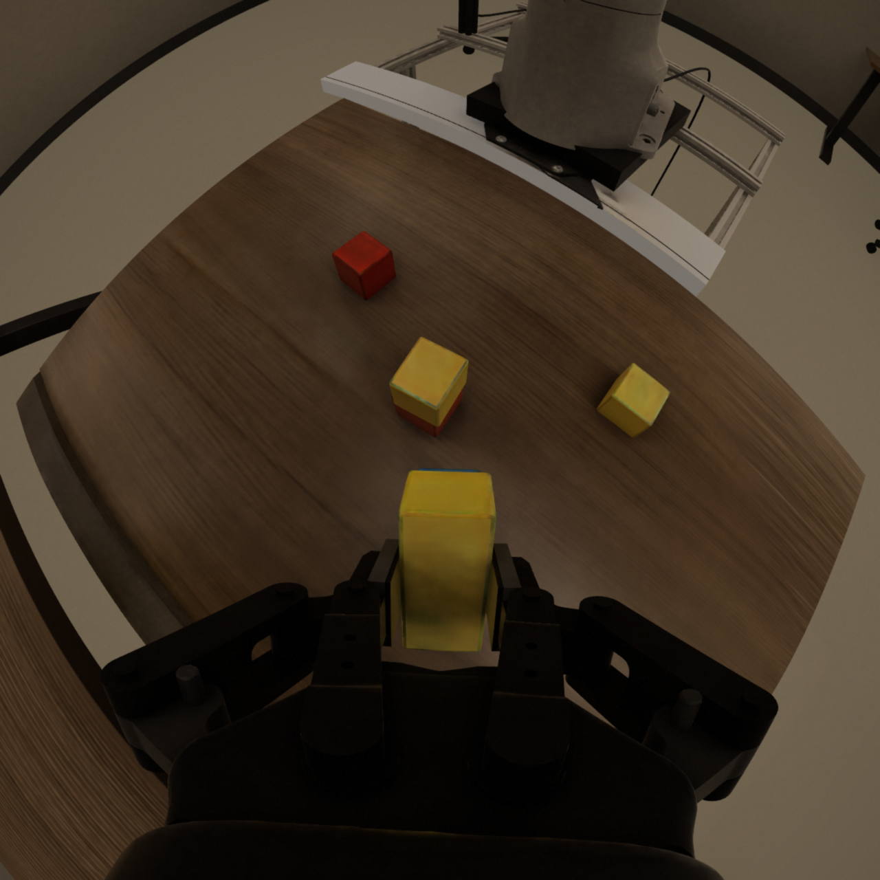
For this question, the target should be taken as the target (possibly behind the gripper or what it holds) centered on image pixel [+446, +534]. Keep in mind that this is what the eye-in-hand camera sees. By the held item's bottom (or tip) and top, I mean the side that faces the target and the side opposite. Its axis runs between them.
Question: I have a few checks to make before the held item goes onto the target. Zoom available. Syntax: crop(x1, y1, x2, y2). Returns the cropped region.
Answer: crop(260, 370, 540, 650)
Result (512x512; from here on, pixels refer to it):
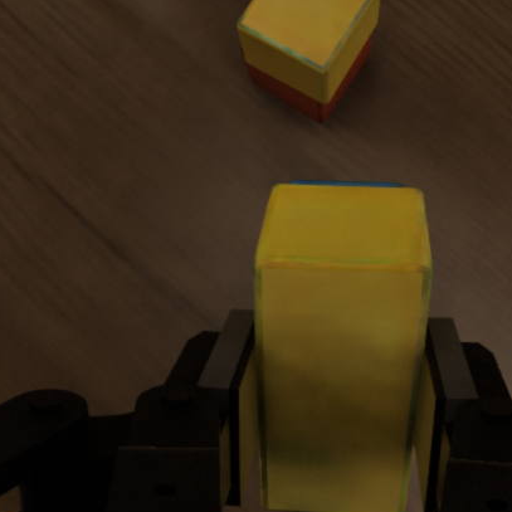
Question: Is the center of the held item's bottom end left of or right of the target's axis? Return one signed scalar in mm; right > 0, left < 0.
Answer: -0.1
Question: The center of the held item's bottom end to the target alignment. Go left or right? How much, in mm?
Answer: Right, 0.1 mm
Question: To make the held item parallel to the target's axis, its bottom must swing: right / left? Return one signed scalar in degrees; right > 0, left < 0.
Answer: -1.7
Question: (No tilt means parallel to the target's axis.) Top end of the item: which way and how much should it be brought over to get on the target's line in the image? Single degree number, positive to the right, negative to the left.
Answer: 1.7°
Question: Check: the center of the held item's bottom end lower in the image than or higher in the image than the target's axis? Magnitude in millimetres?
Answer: Lower, 4.5 mm
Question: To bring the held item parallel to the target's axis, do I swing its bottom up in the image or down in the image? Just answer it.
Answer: Down
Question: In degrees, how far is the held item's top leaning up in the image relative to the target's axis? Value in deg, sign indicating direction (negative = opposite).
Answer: -36.4
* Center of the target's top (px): (342, 301)
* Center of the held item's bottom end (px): (342, 316)
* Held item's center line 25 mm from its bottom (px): (338, 393)
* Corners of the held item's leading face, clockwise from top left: (271, 181), (423, 186), (401, 426), (274, 420)
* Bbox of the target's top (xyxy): [276, 178, 405, 425]
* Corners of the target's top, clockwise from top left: (285, 178), (405, 182), (400, 425), (276, 421)
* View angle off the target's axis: 2.8 degrees
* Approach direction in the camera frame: [0.01, 0.26, 0.97]
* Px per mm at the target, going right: 4.1
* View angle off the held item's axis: 34.8 degrees
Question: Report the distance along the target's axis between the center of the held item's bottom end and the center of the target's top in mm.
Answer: Hard to tell from nearly end-on: roughly 12 to 32 mm. A side view would settle it.
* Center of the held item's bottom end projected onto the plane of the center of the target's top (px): (341, 319)
